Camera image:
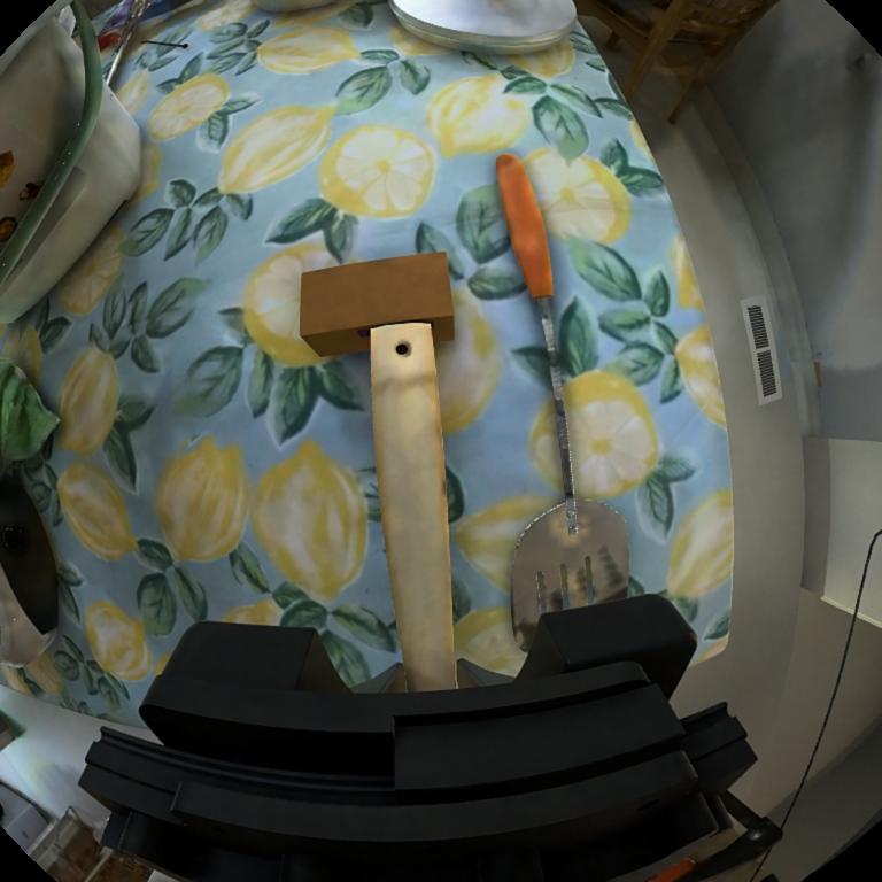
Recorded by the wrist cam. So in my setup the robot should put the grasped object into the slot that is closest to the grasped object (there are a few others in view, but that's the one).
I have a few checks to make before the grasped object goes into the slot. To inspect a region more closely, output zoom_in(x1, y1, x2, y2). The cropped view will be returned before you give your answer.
zoom_in(300, 300, 550, 550)
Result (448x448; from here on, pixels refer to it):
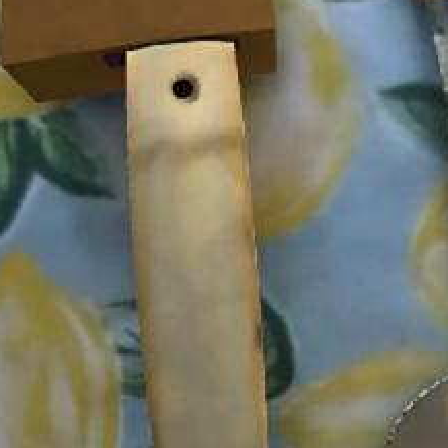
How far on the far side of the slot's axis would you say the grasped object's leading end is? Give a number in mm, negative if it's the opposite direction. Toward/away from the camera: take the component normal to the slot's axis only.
-5.9
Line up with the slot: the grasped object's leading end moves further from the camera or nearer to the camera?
Further
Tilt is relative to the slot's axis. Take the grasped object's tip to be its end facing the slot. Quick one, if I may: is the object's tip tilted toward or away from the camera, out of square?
Away
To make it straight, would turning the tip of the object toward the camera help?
Yes
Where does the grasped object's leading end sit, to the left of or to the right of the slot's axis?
Right
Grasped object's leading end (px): [178, 47]
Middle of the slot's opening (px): [171, 53]
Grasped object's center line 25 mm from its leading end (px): [185, 141]
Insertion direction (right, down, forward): [-0.10, -0.98, 0.14]
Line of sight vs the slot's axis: 65°
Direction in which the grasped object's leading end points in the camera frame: [-0.10, -0.97, 0.22]
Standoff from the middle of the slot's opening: 1.3 mm
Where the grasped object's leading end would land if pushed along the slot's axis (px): [177, 42]
